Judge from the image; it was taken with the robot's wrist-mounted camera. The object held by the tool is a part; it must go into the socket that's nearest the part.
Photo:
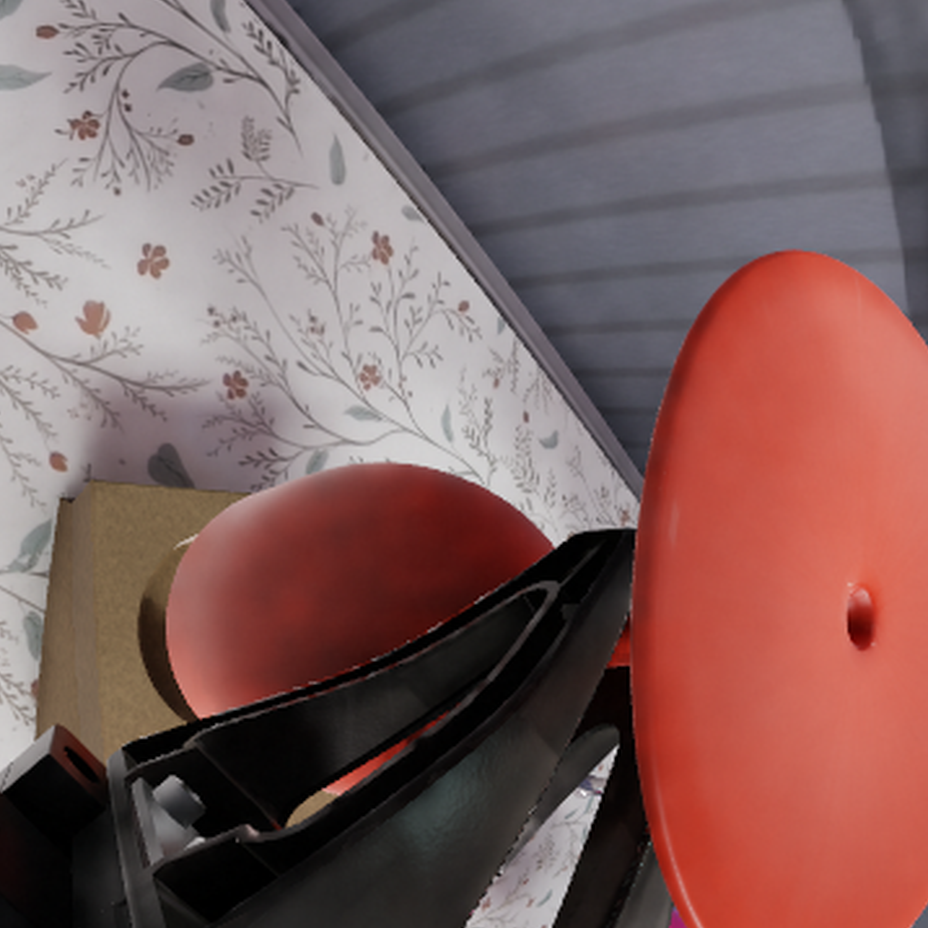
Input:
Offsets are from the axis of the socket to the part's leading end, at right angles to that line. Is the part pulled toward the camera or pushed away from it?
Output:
pulled

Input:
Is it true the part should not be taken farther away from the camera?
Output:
No

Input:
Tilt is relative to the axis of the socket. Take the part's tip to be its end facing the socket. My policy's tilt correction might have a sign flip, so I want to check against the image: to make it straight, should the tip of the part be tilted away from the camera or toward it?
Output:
The tip should be tilted toward the camera.

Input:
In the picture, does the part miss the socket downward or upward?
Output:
It misses downward in the picture.

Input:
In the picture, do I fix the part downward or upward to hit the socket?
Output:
Fix it upward in the picture.

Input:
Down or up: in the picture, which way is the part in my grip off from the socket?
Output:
down

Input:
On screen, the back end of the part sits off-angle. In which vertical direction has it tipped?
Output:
Down
